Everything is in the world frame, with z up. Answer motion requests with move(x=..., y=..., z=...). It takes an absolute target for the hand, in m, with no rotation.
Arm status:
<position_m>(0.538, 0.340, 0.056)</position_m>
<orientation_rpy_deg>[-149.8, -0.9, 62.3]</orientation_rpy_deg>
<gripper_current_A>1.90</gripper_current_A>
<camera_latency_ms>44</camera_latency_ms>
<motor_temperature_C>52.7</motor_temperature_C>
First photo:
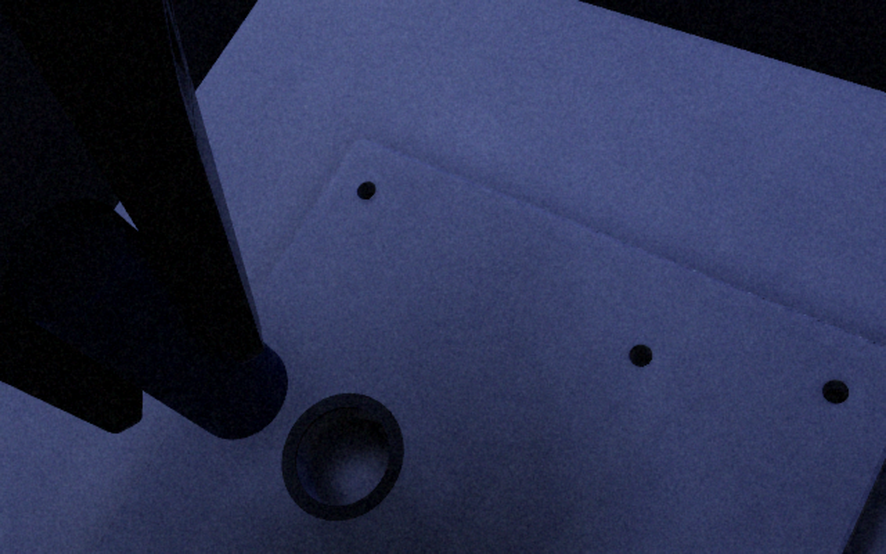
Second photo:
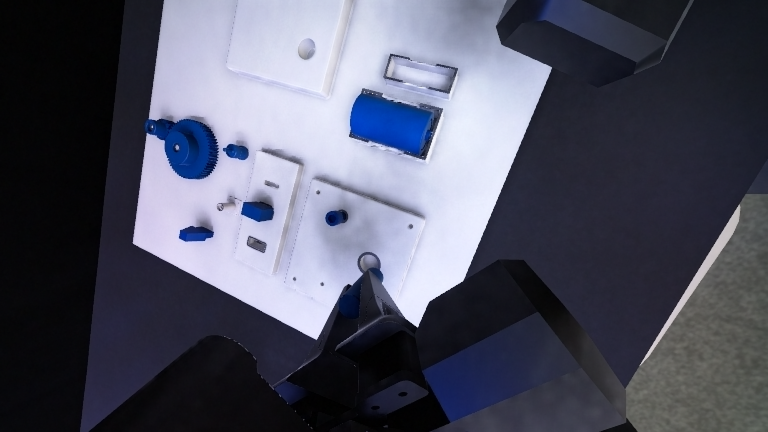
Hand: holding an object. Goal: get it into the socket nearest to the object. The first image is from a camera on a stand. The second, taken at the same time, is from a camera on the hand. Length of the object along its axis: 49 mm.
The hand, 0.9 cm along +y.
move(x=0.538, y=0.349, z=0.056)
